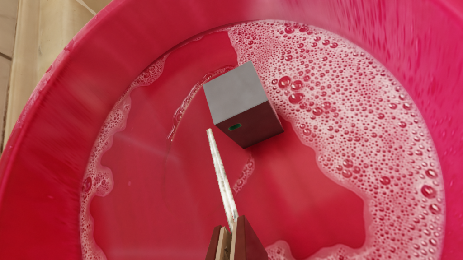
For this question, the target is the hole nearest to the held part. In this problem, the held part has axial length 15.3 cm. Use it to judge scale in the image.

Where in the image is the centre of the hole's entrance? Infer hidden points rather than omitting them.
[234, 127]
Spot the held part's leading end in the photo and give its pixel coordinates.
[208, 129]
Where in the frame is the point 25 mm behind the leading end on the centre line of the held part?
[218, 165]
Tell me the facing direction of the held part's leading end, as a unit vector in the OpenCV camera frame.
[-0.27, -0.78, 0.56]
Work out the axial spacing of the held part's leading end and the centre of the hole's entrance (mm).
2.8
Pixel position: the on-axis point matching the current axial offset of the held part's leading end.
[236, 130]
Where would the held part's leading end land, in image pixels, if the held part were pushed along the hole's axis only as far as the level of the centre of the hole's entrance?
[207, 125]
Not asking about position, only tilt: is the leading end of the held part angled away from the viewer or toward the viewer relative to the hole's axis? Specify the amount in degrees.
7.9° away
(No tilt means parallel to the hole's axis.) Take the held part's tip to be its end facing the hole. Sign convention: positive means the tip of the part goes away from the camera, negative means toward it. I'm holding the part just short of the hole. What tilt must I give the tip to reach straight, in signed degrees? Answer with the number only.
-7.9
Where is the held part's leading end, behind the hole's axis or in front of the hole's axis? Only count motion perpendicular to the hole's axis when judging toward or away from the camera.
In front
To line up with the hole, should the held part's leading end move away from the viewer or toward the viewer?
Away
